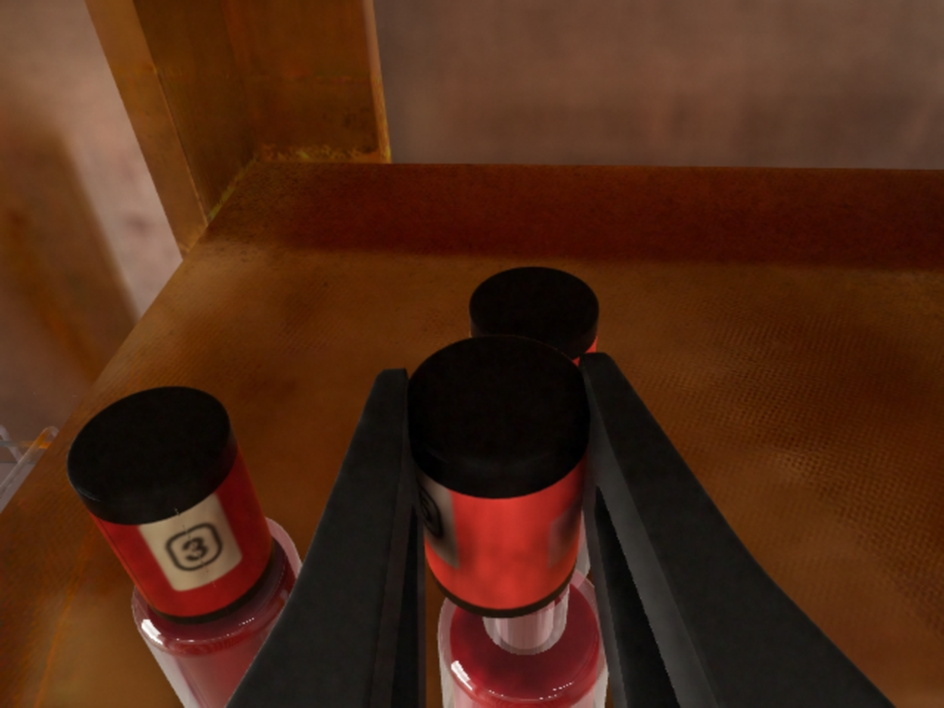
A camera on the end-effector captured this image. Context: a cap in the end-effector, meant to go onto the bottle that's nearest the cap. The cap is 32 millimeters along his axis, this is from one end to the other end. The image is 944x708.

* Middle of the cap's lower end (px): x=501, y=548
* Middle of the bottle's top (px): x=525, y=574
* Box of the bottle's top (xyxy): [480, 536, 570, 615]
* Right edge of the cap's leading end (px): x=577, y=549
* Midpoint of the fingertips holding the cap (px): x=493, y=386
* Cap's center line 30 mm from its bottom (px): x=496, y=402
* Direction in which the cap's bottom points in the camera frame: [0.05, 0.74, 0.67]
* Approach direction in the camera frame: [0.04, 0.76, 0.65]
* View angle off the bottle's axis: 32°
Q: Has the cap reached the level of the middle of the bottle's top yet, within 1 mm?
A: No
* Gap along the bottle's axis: 4 mm
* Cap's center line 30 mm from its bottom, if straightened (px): x=498, y=399
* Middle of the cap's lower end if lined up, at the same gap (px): x=525, y=557
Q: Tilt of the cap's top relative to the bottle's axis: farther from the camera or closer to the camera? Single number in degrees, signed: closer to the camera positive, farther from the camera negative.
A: +1
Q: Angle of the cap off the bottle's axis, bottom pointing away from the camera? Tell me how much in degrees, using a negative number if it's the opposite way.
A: +1
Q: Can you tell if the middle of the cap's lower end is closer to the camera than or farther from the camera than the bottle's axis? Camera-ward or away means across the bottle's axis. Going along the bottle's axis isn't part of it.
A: Farther
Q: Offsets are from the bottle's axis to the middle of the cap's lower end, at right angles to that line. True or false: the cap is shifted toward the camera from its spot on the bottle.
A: False
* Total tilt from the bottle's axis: 1°
